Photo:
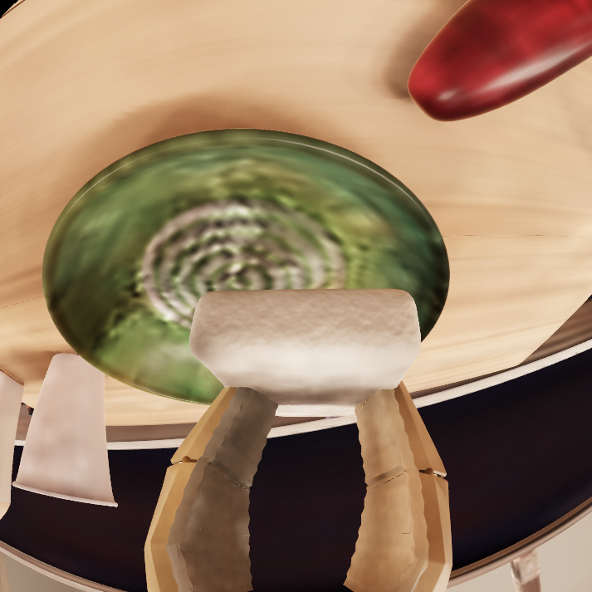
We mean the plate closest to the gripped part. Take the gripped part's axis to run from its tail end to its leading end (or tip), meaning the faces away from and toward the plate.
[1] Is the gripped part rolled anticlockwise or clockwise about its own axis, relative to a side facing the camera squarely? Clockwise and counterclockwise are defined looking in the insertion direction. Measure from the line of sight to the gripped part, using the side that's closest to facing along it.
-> anticlockwise
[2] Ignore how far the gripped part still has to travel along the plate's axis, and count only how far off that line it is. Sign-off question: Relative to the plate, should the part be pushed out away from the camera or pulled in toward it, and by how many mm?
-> Out away from the camera, 12.9 mm
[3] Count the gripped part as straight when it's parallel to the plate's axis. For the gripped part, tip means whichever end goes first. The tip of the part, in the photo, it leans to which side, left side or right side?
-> right
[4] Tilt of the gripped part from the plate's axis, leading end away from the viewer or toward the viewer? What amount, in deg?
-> 8 degrees toward
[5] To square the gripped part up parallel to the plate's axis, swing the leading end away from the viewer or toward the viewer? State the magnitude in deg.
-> 8 degrees away
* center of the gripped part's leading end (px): [308, 350]
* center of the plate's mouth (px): [243, 340]
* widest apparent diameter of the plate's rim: 387 px
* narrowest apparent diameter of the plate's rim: 254 px
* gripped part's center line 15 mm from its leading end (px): [308, 383]
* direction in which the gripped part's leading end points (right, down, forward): [0.00, -0.89, 0.45]
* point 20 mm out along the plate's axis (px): [245, 377]
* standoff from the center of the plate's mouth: 15.8 mm
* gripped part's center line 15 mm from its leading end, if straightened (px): [313, 382]
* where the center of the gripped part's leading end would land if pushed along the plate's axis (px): [303, 320]
